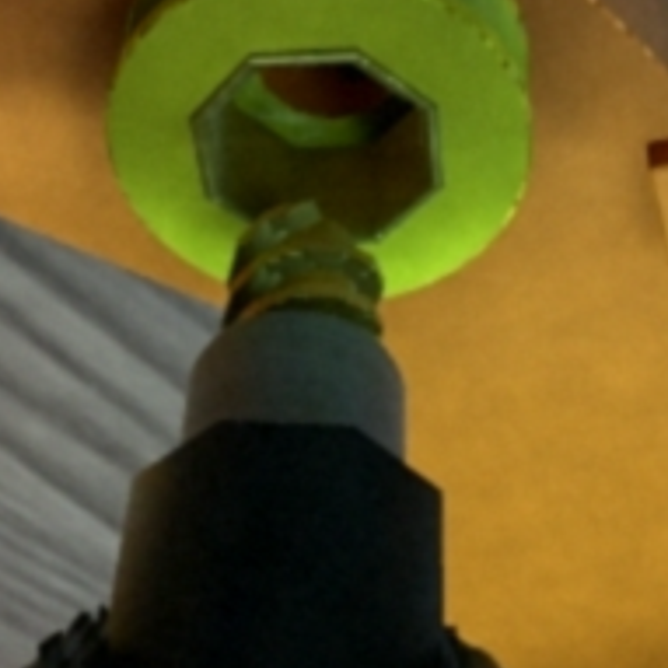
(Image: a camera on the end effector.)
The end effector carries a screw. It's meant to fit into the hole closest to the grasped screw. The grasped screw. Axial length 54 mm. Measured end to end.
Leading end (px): (308, 251)
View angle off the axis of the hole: 39°
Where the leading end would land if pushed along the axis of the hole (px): (312, 213)
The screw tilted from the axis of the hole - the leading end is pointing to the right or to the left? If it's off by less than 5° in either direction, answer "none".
none
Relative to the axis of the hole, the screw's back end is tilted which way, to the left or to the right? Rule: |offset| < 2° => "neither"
neither
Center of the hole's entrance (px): (317, 155)
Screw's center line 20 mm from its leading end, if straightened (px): (288, 439)
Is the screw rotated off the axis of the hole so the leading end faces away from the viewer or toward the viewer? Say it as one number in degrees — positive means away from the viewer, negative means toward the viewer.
1
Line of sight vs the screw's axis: 41°
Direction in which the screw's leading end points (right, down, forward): [0.03, -0.70, 0.71]
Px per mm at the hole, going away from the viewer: 9.8
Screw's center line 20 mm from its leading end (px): (294, 436)
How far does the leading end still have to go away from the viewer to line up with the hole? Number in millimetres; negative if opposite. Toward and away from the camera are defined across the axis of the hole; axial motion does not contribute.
-6.2
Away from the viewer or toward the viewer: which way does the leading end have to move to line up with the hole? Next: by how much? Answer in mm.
6.2 mm toward
